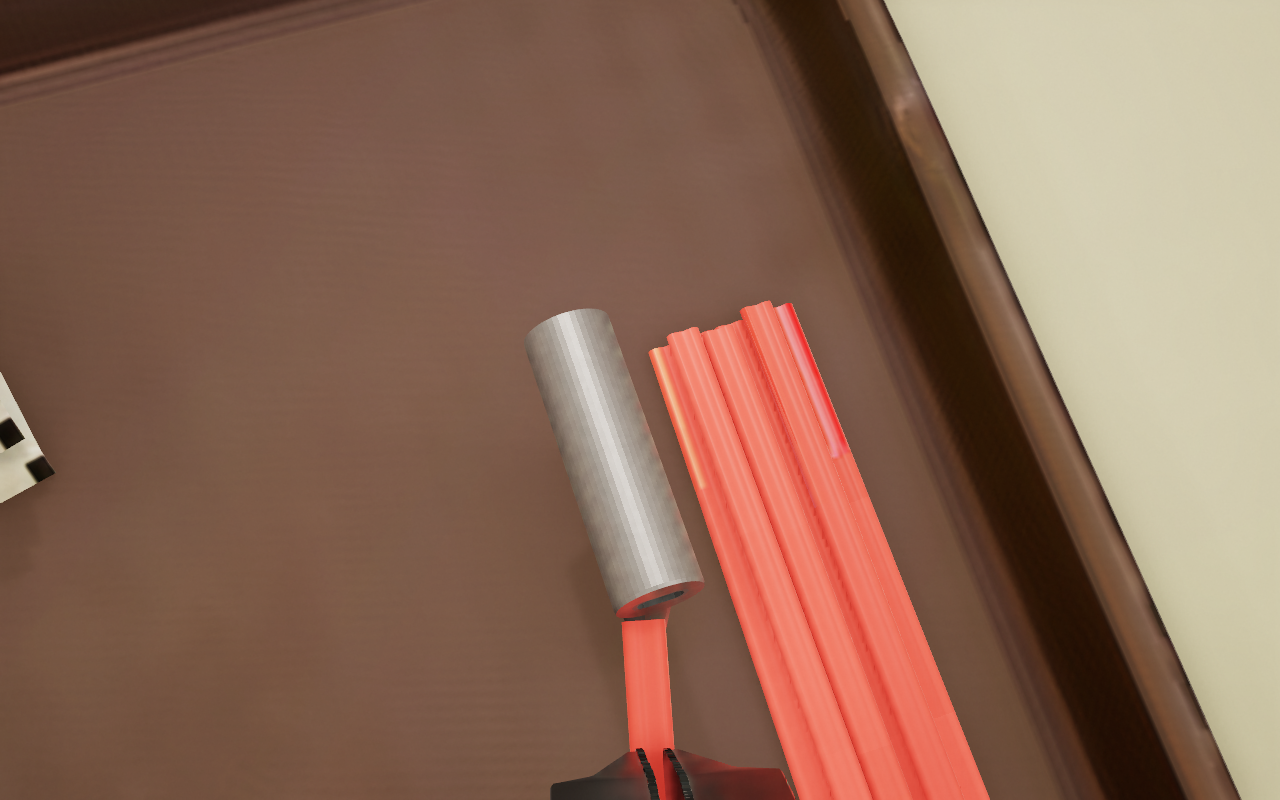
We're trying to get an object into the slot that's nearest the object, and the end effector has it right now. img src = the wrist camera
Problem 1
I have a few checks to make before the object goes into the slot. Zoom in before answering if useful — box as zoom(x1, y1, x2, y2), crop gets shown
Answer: zoom(480, 500, 760, 780)
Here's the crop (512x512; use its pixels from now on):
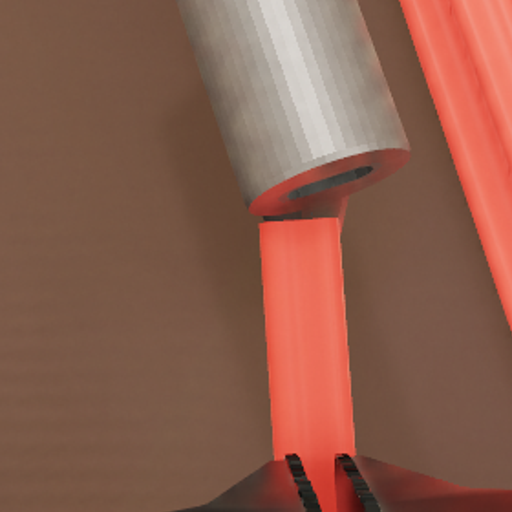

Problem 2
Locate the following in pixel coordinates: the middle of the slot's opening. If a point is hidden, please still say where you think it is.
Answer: (329, 182)

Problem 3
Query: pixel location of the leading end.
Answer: (298, 221)

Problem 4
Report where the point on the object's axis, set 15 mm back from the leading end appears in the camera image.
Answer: (311, 406)

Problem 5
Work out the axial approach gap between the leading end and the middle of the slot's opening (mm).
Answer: 2

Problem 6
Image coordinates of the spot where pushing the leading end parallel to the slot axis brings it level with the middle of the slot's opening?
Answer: (292, 203)

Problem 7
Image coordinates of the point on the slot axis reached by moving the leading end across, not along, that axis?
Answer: (336, 200)

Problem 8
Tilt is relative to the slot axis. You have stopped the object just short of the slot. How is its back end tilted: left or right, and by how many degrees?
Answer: Left, 15°

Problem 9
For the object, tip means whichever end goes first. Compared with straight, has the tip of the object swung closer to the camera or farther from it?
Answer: closer

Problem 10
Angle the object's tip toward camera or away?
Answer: away

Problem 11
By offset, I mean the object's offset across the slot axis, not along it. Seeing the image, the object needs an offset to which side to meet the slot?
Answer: The right

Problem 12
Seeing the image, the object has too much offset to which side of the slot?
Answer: The left

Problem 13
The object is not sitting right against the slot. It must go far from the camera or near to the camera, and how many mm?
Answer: Near to the camera, by 3 mm.

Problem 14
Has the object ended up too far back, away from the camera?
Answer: Yes

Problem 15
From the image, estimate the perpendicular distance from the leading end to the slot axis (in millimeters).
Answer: 4
